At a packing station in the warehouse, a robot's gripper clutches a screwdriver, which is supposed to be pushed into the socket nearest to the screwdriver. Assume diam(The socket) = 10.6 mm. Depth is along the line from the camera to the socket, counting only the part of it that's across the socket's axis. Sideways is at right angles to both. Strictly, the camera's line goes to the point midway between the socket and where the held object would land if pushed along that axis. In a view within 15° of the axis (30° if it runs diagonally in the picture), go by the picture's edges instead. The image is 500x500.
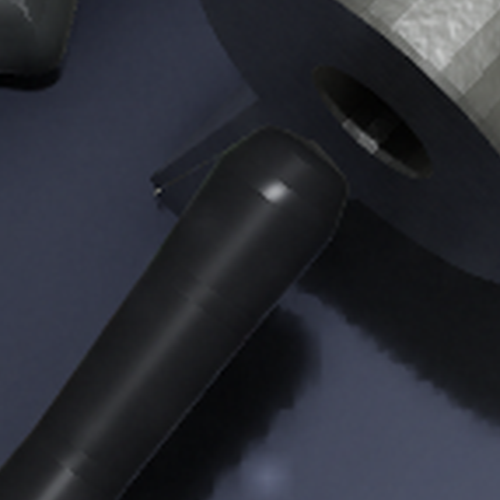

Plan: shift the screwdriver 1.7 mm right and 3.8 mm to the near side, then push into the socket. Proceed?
Not yet. Tilt the screwdriver's back end 6.2° left and 16.1° to the near side, pivoting on its leading end. Then make that move, and push it straight in.
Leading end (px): [317, 143]
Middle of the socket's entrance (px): [372, 122]
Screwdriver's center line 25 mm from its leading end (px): [94, 438]
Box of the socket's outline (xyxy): [311, 64, 433, 179]
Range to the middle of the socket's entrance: 30.6 cm
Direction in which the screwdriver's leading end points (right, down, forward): [0.60, -0.80, 0.04]
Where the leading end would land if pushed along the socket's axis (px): [341, 117]
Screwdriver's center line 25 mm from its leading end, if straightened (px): [67, 407]
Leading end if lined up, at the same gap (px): [347, 148]
